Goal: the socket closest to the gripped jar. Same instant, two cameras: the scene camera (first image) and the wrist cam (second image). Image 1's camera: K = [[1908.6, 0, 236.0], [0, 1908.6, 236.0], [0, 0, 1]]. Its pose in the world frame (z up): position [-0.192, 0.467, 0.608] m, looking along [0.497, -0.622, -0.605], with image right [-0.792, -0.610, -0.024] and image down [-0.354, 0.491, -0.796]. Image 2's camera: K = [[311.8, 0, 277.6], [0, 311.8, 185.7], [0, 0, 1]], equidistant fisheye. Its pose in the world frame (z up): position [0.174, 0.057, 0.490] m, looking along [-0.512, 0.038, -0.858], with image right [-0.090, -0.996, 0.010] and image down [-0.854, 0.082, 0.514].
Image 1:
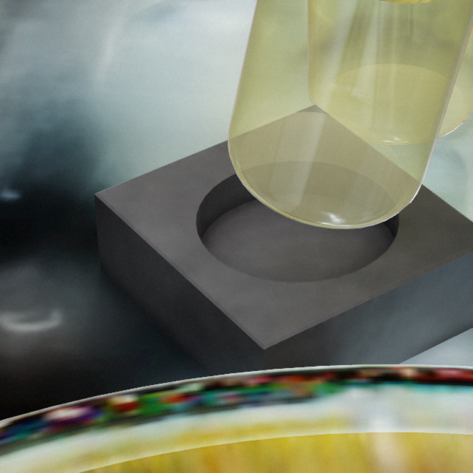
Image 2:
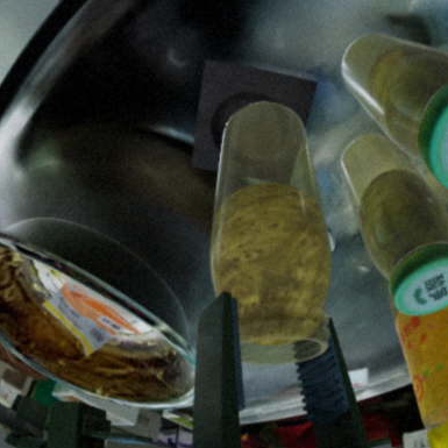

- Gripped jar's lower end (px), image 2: (264, 134)
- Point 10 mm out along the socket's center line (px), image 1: (297, 192)
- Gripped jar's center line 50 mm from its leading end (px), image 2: (266, 178)

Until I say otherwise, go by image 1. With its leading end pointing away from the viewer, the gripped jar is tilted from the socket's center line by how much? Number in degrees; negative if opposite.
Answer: 6.0

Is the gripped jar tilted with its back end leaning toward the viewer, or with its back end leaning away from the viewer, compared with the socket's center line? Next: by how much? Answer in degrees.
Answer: Toward, 6.0 degrees
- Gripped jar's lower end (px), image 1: (322, 167)
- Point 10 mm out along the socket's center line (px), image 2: (248, 133)
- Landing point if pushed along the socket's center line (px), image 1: (322, 200)
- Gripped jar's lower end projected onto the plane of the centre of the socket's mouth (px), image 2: (265, 128)
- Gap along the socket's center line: 13 mm
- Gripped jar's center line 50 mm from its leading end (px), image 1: (356, 40)
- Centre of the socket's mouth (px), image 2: (249, 129)
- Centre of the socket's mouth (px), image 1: (297, 218)
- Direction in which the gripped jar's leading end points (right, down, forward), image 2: [-0.06, -0.68, 0.73]

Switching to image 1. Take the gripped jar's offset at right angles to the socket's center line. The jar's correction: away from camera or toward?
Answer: Toward the camera.

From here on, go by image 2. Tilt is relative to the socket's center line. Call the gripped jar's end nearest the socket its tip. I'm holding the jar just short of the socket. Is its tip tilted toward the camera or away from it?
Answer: Toward the camera.
